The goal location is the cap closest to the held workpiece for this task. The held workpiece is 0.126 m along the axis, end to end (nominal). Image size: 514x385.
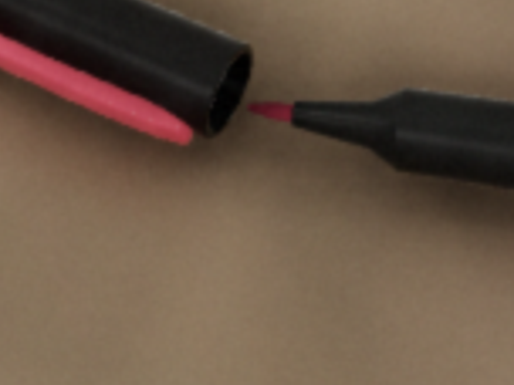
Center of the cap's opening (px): (230, 92)
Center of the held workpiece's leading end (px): (247, 106)
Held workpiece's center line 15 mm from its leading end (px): (393, 128)
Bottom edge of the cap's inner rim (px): (212, 131)
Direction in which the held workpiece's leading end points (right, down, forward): [-0.93, -0.08, 0.36]
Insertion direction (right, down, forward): [-0.85, -0.33, 0.41]
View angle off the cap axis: 74 degrees
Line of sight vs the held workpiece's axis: 75 degrees
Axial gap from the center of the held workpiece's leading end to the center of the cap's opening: 2 mm
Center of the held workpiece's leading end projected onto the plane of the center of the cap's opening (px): (232, 100)
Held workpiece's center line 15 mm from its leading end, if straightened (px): (383, 168)
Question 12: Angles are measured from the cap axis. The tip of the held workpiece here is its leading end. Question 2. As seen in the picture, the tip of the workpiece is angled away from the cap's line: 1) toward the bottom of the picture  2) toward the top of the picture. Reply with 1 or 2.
1
